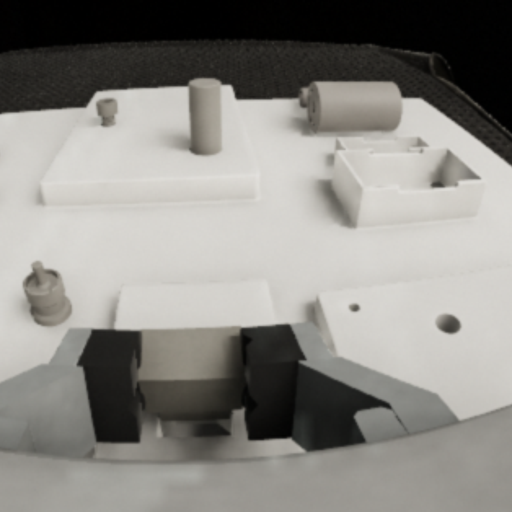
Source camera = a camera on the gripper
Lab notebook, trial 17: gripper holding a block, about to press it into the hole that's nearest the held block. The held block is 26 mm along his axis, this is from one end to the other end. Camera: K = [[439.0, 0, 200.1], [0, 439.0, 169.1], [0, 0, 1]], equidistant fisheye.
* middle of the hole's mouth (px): (195,419)
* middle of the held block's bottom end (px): (194,406)
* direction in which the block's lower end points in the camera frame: [0.02, 0.82, 0.57]
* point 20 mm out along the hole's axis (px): (191,374)
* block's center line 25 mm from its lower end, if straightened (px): (189,342)
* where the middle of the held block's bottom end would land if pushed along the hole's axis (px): (195,414)
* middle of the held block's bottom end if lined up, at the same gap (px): (194,411)

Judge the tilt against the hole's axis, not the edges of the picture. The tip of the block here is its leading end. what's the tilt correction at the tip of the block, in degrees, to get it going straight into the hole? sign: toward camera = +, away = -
+8°

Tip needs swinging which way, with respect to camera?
Toward the camera.

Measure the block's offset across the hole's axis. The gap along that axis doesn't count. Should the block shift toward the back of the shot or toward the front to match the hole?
Toward the front

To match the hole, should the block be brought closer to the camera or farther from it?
Closer
